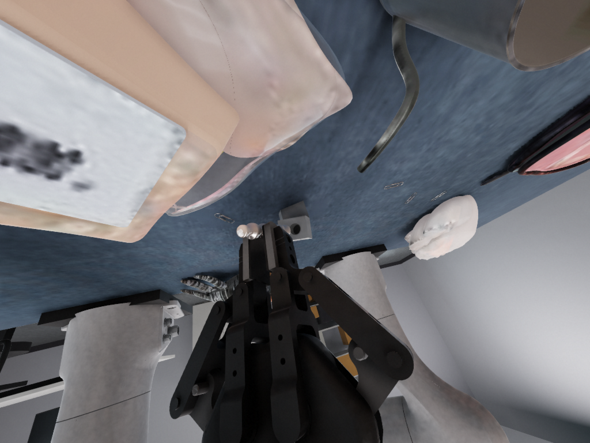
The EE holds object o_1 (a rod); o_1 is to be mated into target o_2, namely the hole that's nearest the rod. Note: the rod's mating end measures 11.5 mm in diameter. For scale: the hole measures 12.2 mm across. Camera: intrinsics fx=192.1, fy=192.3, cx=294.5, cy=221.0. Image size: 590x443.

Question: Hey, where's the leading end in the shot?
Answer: (285, 230)

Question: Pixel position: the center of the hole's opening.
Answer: (294, 228)

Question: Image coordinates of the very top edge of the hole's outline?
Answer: (296, 223)

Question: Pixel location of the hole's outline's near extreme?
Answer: (300, 230)

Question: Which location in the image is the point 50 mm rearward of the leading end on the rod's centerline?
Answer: (263, 230)

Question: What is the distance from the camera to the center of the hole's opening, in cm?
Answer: 20.7 cm

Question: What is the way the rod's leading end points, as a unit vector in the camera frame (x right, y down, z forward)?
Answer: [0.30, 0.04, 0.95]

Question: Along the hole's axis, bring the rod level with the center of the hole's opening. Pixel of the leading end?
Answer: (289, 231)

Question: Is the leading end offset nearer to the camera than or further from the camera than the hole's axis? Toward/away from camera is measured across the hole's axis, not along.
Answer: further
